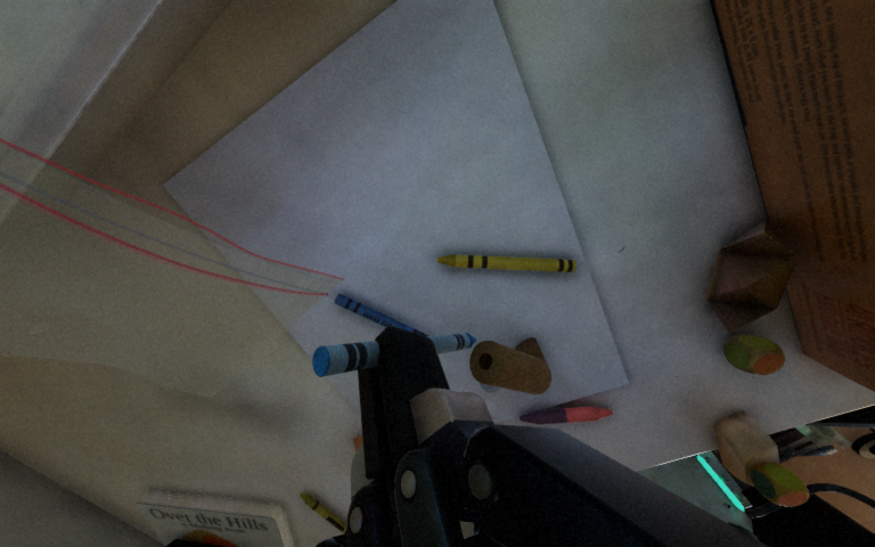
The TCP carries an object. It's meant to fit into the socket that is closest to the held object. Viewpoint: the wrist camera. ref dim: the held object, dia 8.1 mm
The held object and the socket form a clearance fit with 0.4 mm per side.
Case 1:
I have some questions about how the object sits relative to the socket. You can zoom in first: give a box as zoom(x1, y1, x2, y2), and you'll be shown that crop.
zoom(400, 280, 520, 400)
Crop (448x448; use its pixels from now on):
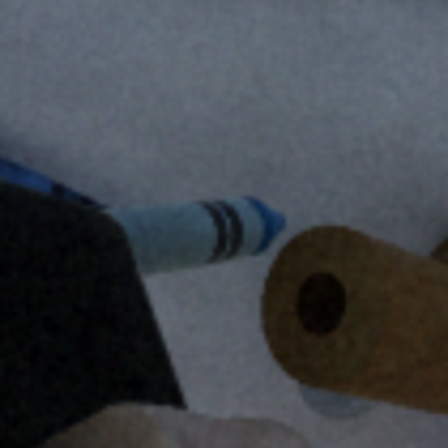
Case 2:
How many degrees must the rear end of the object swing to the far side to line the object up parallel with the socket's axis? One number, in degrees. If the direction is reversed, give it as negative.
16.4
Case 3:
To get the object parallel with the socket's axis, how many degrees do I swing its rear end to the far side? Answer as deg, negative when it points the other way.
16.4
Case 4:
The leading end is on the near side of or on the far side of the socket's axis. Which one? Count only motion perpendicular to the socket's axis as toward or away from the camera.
far side
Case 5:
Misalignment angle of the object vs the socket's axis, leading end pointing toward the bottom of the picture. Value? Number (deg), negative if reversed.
-12.9
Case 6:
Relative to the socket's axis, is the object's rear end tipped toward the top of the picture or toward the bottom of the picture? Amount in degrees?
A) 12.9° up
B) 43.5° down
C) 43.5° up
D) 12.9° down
D
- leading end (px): [278, 222]
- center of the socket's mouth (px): [320, 303]
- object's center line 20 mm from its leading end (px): [208, 231]
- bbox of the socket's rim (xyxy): [296, 271, 346, 335]
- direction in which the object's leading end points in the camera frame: [0.57, 0.14, 0.81]
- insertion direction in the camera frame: [0.72, 0.38, 0.58]
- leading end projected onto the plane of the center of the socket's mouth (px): [299, 229]
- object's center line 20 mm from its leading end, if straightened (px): [184, 188]
